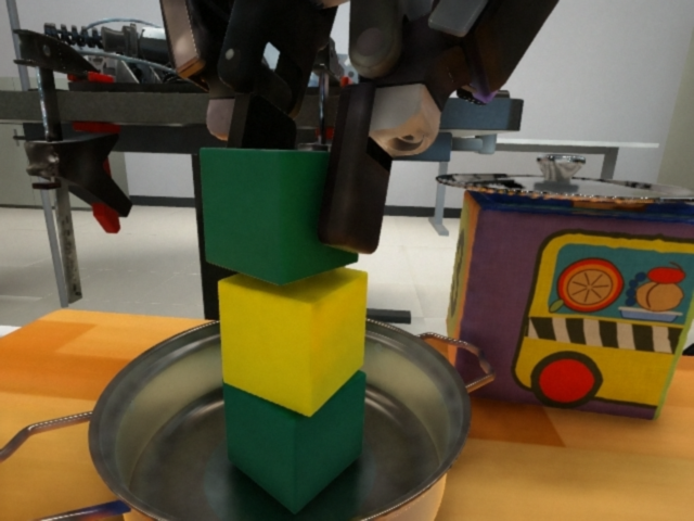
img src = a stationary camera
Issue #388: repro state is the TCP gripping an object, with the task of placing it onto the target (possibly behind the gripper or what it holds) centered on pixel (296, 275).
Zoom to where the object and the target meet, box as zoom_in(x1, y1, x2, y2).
zoom_in(120, 30, 470, 380)
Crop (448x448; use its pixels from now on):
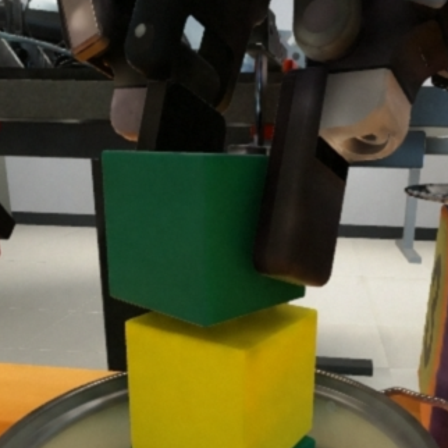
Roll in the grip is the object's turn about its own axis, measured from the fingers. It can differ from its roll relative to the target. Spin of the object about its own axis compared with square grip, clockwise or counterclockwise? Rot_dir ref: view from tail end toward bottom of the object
clockwise
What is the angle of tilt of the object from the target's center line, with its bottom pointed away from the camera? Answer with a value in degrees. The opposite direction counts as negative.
-1
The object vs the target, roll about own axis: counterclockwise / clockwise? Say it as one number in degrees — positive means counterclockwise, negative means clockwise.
-10
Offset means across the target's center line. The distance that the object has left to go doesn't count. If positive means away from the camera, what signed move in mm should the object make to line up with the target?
-1.9 mm
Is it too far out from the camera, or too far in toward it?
Too far out from the camera, 1.9 mm.
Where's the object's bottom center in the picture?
(209, 297)
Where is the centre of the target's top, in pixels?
(226, 314)
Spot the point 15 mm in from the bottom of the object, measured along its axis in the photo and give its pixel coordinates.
(209, 225)
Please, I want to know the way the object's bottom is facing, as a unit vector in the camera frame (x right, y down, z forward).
[-0.03, 0.96, 0.26]
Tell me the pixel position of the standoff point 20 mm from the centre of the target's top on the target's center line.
(225, 218)
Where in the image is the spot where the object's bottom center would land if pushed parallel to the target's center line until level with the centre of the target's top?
(209, 311)
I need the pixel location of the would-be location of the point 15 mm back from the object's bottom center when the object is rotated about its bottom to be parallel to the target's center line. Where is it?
(208, 226)
